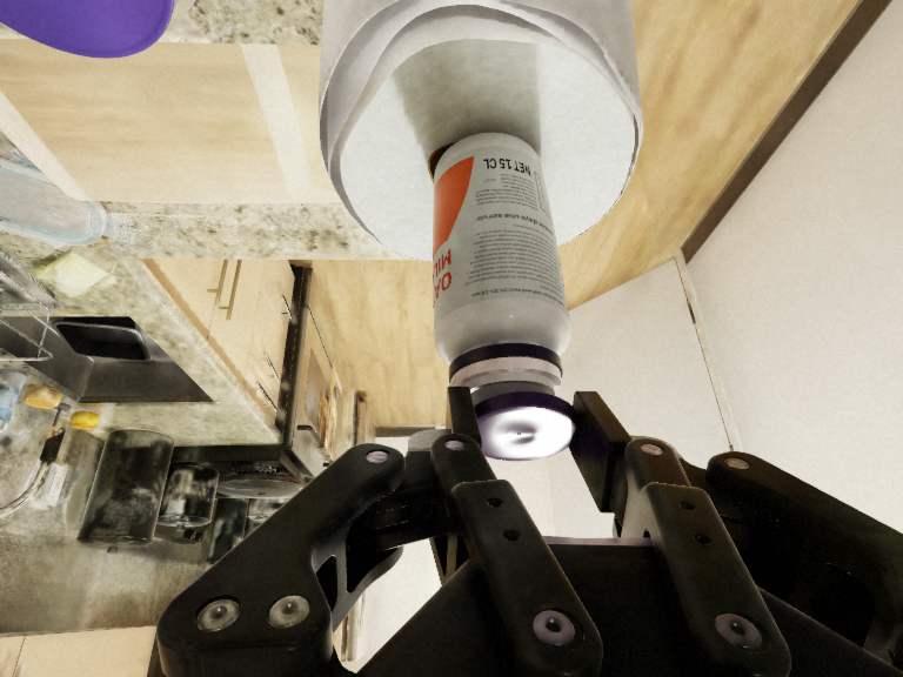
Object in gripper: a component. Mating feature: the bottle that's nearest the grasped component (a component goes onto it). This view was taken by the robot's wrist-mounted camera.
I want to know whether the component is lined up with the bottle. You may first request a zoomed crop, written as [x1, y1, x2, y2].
[450, 330, 640, 520]
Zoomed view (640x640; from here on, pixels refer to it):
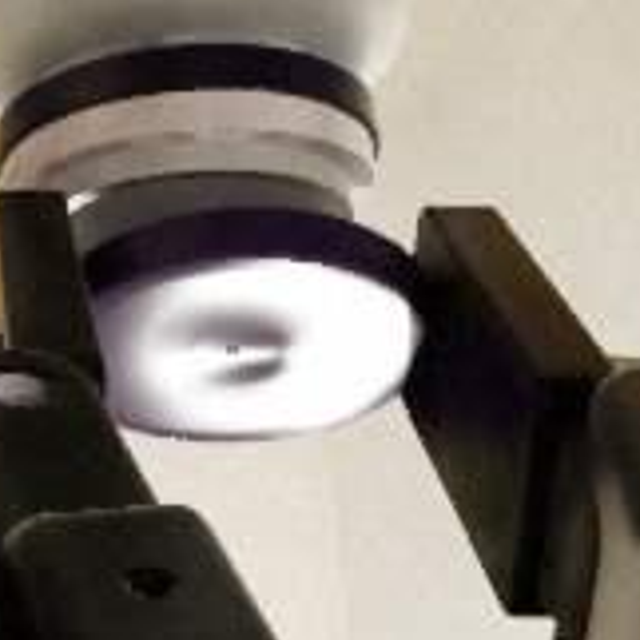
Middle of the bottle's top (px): (192, 232)
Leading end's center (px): (235, 313)
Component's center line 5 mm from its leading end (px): (239, 358)
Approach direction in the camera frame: [-0.03, -0.88, 0.47]
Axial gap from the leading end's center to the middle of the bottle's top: 8 mm
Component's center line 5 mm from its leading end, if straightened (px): (240, 362)
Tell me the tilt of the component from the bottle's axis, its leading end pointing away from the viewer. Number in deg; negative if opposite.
12.1
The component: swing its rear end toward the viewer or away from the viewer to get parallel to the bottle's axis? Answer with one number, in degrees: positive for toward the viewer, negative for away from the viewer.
-12.1
